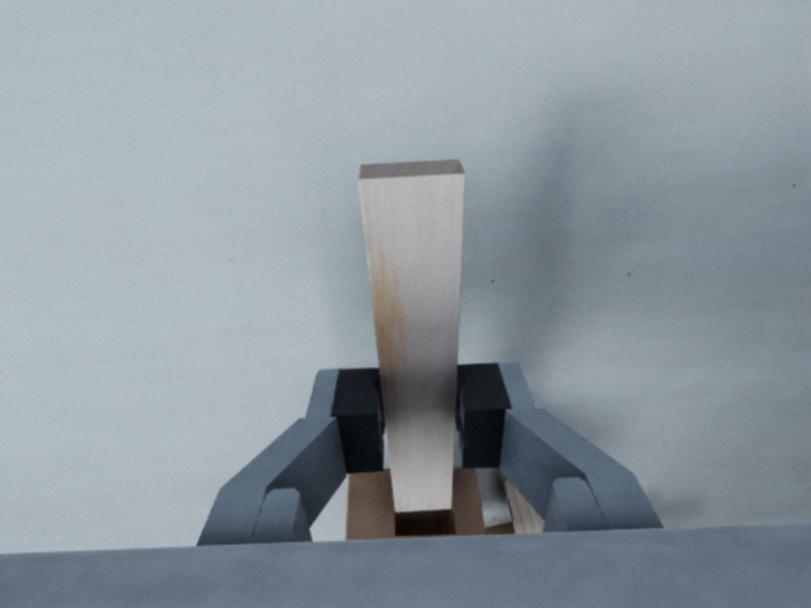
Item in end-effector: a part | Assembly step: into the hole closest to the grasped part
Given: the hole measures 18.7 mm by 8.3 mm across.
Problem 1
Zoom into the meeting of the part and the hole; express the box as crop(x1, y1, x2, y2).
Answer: crop(260, 380, 480, 600)
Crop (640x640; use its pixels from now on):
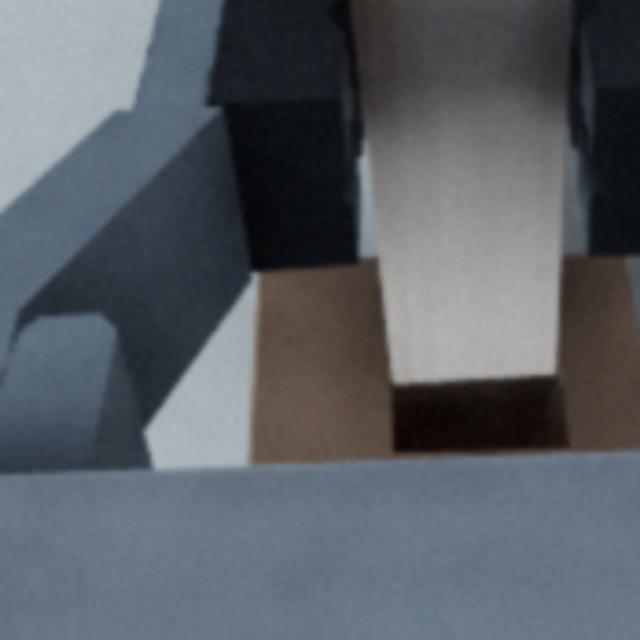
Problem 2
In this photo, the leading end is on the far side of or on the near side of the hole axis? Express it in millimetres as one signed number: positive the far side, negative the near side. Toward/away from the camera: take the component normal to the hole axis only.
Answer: 5
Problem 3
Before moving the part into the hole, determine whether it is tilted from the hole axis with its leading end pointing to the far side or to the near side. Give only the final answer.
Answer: Near side
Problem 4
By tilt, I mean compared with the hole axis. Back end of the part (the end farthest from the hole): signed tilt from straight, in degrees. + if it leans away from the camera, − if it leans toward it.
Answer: 7°
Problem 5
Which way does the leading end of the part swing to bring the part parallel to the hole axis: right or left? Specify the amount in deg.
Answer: Left, 8°
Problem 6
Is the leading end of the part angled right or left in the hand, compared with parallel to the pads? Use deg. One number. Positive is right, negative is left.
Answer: 0
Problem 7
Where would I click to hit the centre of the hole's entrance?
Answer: (479, 408)
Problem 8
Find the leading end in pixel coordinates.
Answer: (472, 347)
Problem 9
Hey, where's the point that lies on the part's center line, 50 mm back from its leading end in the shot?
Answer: (463, 38)
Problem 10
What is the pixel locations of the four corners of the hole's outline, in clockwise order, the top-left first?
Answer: (390, 369), (560, 365), (570, 448), (392, 453)
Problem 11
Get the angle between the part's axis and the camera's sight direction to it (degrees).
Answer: 29°
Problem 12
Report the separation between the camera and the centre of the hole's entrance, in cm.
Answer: 14.9 cm
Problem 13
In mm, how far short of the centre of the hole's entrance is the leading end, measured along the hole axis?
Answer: 2 mm
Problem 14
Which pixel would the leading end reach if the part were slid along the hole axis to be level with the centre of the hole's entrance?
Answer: (471, 352)
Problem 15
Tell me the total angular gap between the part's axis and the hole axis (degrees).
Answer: 11°
